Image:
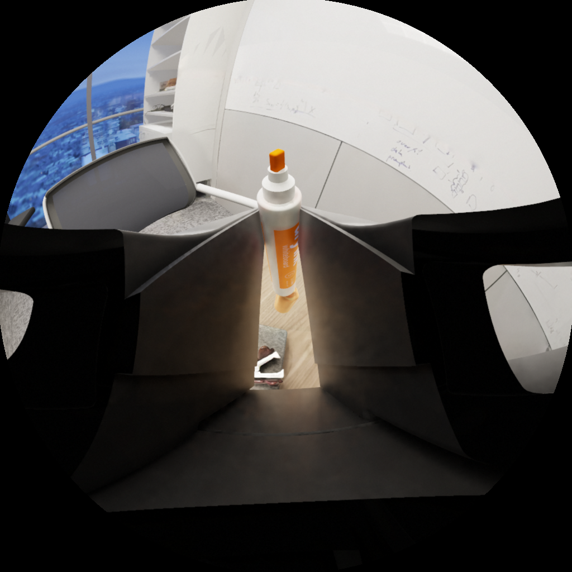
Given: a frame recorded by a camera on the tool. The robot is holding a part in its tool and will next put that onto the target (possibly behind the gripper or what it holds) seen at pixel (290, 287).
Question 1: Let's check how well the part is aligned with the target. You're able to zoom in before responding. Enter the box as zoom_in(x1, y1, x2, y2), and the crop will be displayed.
zoom_in(250, 240, 350, 340)
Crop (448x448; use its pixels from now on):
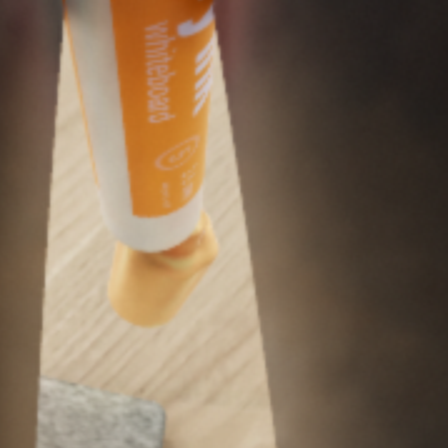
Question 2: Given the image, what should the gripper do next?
Tilt the part's top 9 deg right and 20 deg farther from the camera, pivoting on its leading end. Move the part 5 mm right and 6 mm farther from the camera. Then guide it straight on.
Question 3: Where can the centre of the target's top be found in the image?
[179, 214]
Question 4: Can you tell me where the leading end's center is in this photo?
[151, 205]
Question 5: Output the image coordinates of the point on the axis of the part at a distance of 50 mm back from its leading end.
[143, 51]
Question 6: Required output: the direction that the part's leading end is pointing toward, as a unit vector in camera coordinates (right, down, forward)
[0.01, 0.38, 0.92]
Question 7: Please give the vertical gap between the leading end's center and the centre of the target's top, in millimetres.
6 mm
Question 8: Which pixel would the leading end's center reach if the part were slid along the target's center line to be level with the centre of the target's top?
[143, 226]
